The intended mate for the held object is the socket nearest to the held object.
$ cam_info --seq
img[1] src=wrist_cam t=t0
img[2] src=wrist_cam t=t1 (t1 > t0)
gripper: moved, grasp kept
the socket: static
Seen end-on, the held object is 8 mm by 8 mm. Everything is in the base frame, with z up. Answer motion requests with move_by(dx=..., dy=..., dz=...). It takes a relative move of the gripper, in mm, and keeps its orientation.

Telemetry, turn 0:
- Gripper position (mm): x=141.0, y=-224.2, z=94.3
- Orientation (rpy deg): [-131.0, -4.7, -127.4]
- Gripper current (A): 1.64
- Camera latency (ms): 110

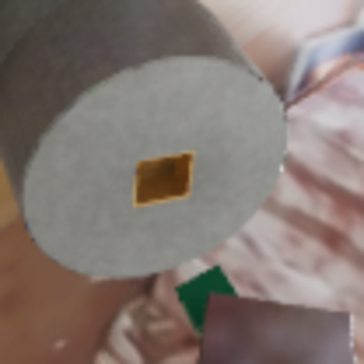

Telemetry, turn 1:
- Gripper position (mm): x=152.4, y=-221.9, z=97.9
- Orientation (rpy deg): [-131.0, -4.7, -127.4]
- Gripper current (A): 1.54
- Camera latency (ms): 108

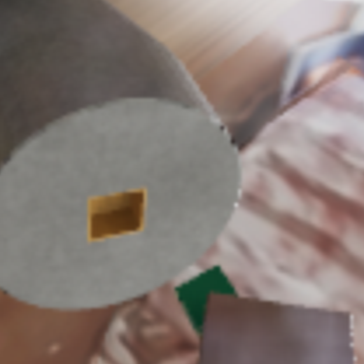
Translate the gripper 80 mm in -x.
move_by(dx=-80.0, dy=0.0, dz=0.0)

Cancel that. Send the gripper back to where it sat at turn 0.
move_by(dx=-11.4, dy=-2.3, dz=-3.6)
